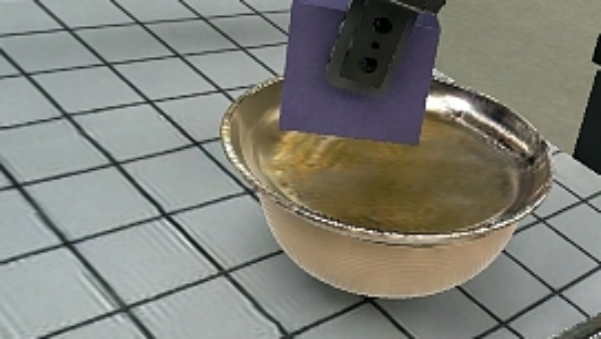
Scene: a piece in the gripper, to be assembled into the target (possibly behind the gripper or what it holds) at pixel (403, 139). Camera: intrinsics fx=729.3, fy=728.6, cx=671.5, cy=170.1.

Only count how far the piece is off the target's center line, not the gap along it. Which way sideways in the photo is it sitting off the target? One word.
left

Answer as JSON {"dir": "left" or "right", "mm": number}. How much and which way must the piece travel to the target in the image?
{"dir": "right", "mm": 23}

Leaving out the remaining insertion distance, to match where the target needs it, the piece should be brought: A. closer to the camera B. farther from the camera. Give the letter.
B

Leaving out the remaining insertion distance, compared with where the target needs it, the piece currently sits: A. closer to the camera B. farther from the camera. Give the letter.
A

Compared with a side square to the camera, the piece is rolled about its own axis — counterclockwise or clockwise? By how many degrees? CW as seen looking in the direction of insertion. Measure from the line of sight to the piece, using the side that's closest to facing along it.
Counterclockwise, 4°

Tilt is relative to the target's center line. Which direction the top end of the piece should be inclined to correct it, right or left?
It should be inclined to the left.

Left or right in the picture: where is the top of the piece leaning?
Right

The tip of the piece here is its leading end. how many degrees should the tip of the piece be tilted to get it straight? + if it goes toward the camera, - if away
-3°

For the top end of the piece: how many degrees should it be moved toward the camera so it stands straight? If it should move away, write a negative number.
+3°

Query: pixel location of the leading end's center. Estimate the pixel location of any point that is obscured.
[350, 108]

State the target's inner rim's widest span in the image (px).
317 px

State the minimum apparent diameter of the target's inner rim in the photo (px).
160 px

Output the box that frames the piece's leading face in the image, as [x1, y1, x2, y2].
[277, 72, 418, 146]

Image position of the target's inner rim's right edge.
[549, 158]

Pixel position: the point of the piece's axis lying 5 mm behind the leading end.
[352, 98]

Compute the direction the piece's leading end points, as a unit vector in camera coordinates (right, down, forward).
[-0.33, 0.85, 0.42]

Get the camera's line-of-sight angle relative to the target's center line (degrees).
58°

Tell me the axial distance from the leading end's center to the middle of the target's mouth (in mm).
18 mm

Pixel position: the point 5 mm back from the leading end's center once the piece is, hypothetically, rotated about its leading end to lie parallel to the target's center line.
[351, 98]

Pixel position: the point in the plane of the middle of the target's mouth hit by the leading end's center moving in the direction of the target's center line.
[346, 143]
